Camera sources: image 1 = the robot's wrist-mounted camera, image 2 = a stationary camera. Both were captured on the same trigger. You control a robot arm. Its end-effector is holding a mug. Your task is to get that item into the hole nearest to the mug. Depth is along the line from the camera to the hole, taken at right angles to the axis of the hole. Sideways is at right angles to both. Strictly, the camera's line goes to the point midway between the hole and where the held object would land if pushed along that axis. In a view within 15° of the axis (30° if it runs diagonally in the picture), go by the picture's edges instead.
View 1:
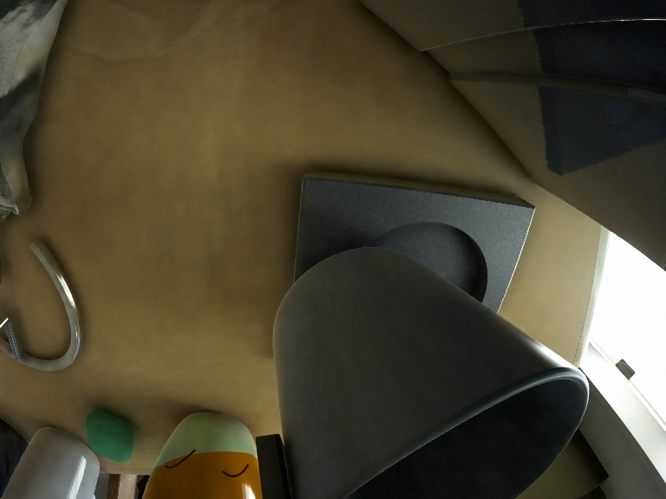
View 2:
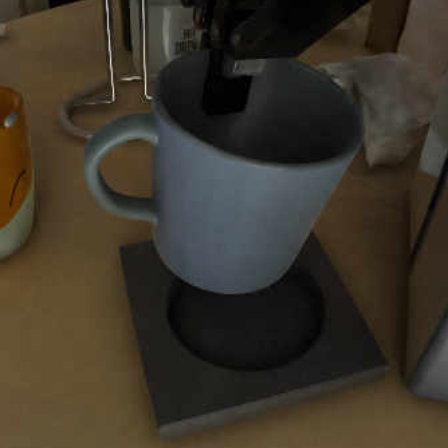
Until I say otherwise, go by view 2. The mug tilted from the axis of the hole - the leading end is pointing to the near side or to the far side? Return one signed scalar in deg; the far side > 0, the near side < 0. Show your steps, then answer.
Leading end at (225, 234)
50 mm back along its center line: (243, 165)
If it were straight, that would be at (228, 156)
The difference has a component of 6.3 px to the near side
At about 1.17 px/mm, that's 6.3 / 1.17 = 5.4 mm
Its tail end leans asin(5.4 / 50) = 6° that way, so its leading end points to the far side
Answer: 6
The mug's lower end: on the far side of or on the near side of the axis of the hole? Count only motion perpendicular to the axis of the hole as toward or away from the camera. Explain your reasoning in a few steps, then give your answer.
View 2: leading end at (225, 234), hole at (246, 302)
View 1: leading end at (360, 327), hole at (414, 298)
Let g be the gap along the axis, d the offset away from view 2's camera, and s the offset to the right in view 2
s ≈ -13.2 mm
In view 2 it looks 35.4 mm out along the axis: 0.64 g + 0.77 d + 0.03 s = 35.4
In view 1 it looks -0.1 mm out along the axis: 0.64 g - 0.64 d - 0.43 s = -0.1
Solving: g = 20.5 mm, d = 29.5 mm
Answer: Far side
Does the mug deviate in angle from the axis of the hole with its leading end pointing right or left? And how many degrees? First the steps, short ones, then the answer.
Leading end at (225, 234)
50 mm back along its center line: (243, 165)
If it were straight, that would be at (228, 156)
The difference has a component of 15.7 px right
At about 2.17 px/mm, that's 15.7 / 2.17 = 7.2 mm
Its tail end leans asin(7.2 / 50) = 8° that way, so its leading end points left
Answer: 8 degrees left
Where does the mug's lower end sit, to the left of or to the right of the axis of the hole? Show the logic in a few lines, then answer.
Leading end at (225, 234), hole at (246, 302)
Gap along the axis ≈ 20.5 mm
Pushed straight in, it lands at (224, 261)
Its miss has a component of 24.2 px left
Scale that way ≈ 1.83 px/mm
Offset = 24.2 / 1.83 = 13.2 mm
Answer: Left
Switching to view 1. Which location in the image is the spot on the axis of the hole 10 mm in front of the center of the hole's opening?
(421, 310)
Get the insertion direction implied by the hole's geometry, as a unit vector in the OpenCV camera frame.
[-0.10, -0.44, 0.89]
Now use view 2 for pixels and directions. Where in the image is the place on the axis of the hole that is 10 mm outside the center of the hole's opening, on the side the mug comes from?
(247, 289)
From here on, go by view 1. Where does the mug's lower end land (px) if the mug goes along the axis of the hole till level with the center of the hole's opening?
(353, 302)
